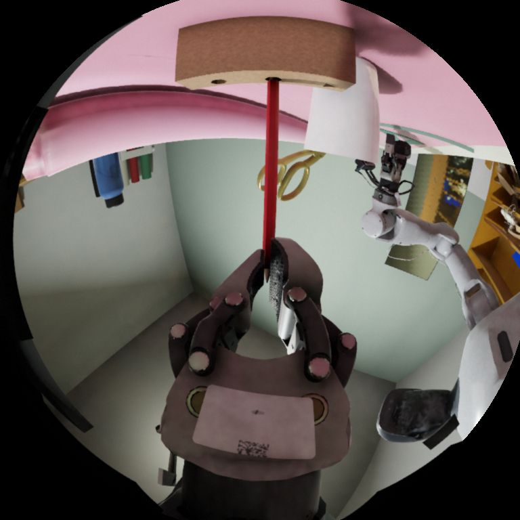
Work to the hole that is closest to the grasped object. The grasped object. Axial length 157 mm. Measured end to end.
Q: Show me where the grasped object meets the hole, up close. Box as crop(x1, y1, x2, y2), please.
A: crop(220, 40, 320, 140)
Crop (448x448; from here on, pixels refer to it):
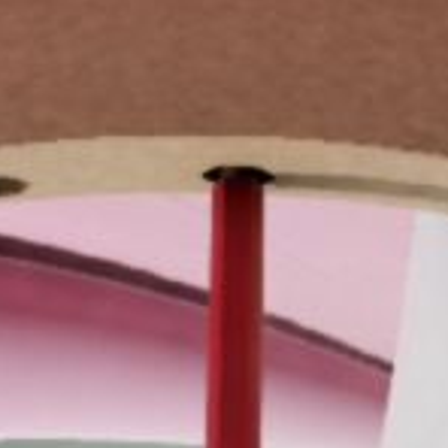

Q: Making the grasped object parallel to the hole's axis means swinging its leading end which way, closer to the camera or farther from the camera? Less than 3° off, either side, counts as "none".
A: closer

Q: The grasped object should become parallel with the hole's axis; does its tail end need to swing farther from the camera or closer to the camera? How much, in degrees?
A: 18° farther

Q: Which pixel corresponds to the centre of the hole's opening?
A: (238, 176)

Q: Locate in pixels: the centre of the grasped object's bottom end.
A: (237, 188)

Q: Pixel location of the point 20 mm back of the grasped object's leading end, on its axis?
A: (236, 278)

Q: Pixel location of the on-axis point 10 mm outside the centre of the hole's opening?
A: (237, 226)

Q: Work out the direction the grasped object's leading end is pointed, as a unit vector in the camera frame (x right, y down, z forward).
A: [0.03, -0.95, -0.31]

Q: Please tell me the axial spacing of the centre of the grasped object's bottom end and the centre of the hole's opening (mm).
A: 2

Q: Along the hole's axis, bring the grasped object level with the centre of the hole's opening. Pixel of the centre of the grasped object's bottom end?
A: (238, 179)
